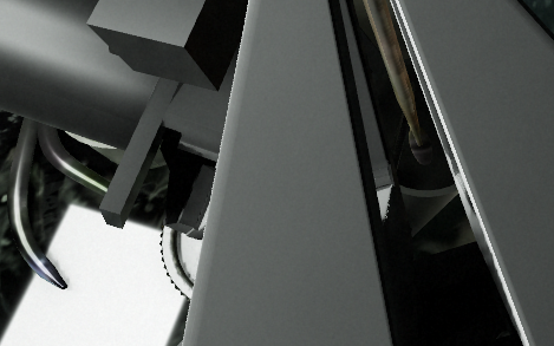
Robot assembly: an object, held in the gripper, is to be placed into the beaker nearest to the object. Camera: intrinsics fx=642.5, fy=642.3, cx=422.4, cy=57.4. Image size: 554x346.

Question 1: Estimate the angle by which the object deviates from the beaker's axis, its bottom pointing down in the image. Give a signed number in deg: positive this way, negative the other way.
+10
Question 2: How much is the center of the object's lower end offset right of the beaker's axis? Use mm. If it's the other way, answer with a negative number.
+0.9
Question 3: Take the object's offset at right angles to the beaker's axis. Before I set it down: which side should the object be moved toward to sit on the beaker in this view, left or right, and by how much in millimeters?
Left, 0.9 millimeters
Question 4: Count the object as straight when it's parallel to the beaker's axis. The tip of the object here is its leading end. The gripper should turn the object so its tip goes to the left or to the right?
So the tip goes to the left.
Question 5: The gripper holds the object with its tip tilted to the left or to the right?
The tip is tilted to the right.
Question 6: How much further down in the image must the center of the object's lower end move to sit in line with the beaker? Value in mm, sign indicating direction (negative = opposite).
-13.3
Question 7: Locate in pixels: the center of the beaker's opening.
[424, 124]
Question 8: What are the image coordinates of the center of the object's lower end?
[427, 165]
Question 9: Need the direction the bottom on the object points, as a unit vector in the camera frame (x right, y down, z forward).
[0.13, 0.53, 0.84]
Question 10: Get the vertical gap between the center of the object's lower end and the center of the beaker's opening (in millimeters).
0.5
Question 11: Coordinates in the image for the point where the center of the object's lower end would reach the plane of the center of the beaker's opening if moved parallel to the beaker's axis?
[426, 165]
